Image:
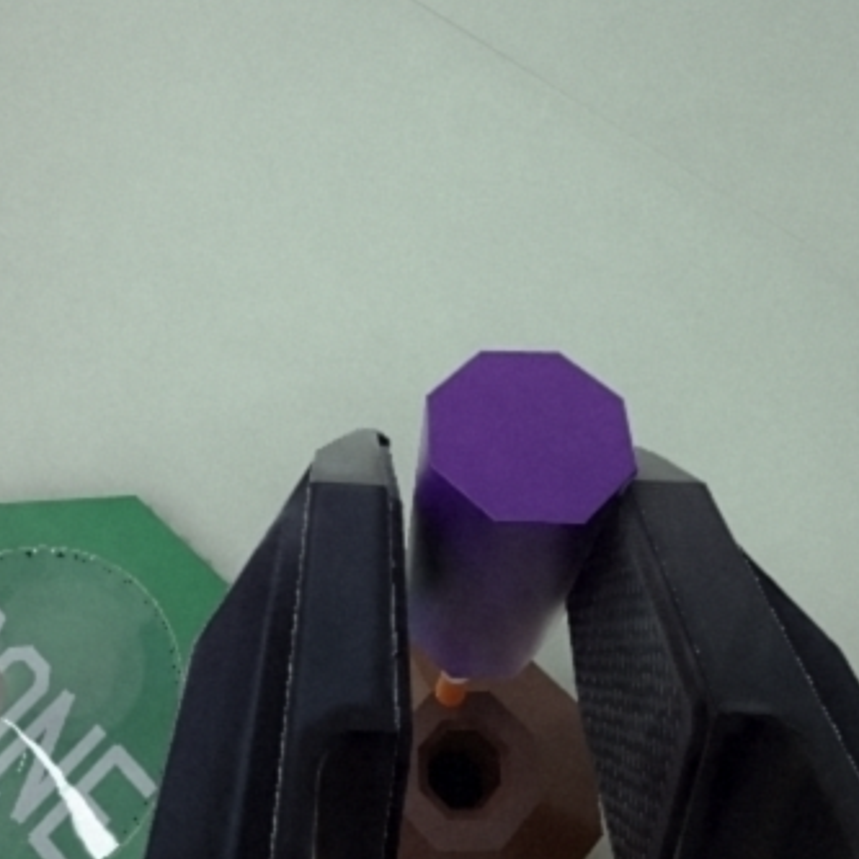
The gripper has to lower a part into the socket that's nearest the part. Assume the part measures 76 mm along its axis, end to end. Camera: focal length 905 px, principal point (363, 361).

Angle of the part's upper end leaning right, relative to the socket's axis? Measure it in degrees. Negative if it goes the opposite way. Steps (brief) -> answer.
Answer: Leading end at (449, 695)
50 mm back along its center line: (491, 556)
If it were straight, that would be at (470, 626)
The difference has a component of 26.0 px right
At about 9.26 px/mm, that's 26.0 / 9.26 = 2.8 mm
Its upper end leans asin(2.8 / 50) = 3° that way, so its leading end points left
Final answer: 3

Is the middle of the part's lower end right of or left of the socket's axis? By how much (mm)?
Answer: left, 1.9 mm

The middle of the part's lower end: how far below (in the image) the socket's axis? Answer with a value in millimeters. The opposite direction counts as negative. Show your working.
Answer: Leading end at (449, 695), socket at (464, 768)
Gap along the axis ≈ 2.1 mm
Pushed straight in, it lands at (448, 696)
Its miss has a component of 71.1 px up in the image
Scale that way ≈ 6.98 px/mm
Offset = 71.1 / 6.98 = 10.2 mm
Final answer: -10.2

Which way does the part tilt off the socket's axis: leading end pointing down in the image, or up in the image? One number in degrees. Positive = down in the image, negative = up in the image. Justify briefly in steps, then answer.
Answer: Leading end at (449, 695)
50 mm back along its center line: (491, 556)
If it were straight, that would be at (470, 626)
The difference has a component of 70.7 px up in the image
At about 9.25 px/mm, that's 70.7 / 9.25 = 7.6 mm
Its upper end leans asin(7.6 / 50) = 9° that way, so its leading end points down in the image
Final answer: 9
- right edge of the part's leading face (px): (463, 695)
